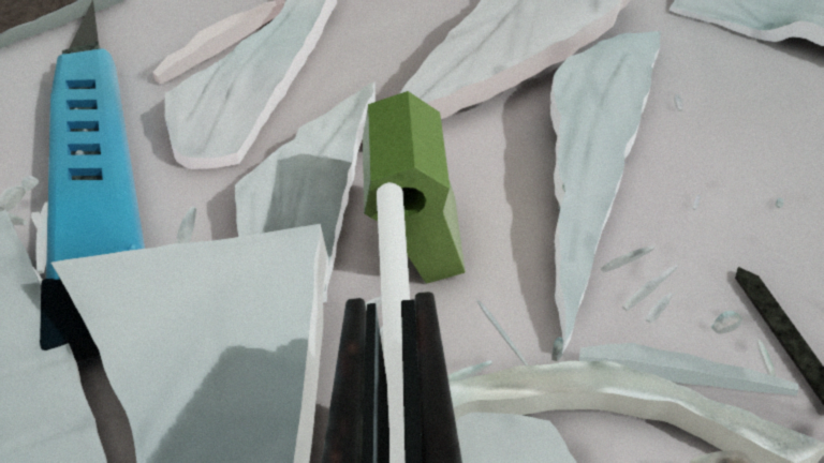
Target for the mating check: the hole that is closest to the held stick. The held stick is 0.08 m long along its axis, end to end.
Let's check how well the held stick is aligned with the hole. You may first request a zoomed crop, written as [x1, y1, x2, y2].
[320, 120, 490, 290]
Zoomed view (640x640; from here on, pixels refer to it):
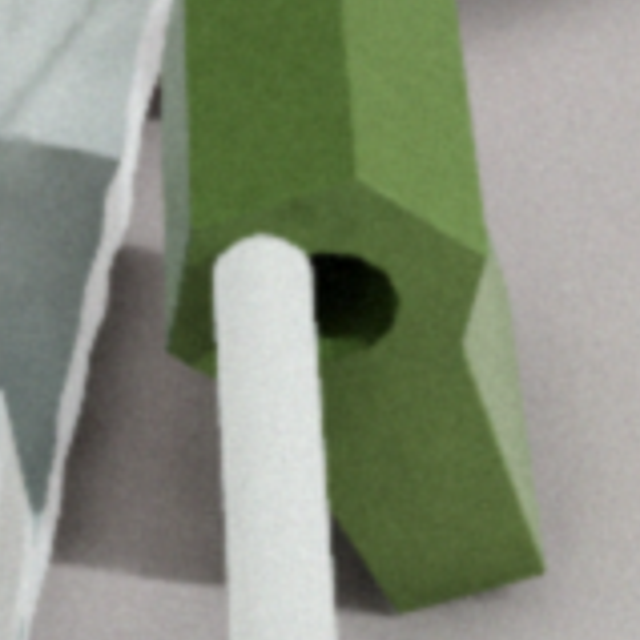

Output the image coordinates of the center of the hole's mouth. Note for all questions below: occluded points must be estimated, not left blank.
(326, 307)

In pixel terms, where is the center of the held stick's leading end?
(260, 251)

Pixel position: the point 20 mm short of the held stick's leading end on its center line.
(274, 489)

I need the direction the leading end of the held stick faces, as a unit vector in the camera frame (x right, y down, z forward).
[-0.06, -0.84, 0.53]

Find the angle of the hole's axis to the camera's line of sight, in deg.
43

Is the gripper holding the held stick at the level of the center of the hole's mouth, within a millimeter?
yes

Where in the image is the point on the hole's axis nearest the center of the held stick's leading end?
(326, 312)

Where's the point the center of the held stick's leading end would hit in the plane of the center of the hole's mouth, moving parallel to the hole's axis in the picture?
(260, 246)

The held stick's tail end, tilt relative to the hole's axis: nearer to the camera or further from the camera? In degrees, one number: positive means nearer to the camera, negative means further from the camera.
-13

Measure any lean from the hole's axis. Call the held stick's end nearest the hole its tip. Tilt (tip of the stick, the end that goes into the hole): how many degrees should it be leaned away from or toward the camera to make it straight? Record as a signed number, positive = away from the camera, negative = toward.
13°

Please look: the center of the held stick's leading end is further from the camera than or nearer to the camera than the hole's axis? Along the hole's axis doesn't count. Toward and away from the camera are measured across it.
nearer

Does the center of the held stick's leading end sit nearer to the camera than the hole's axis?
yes
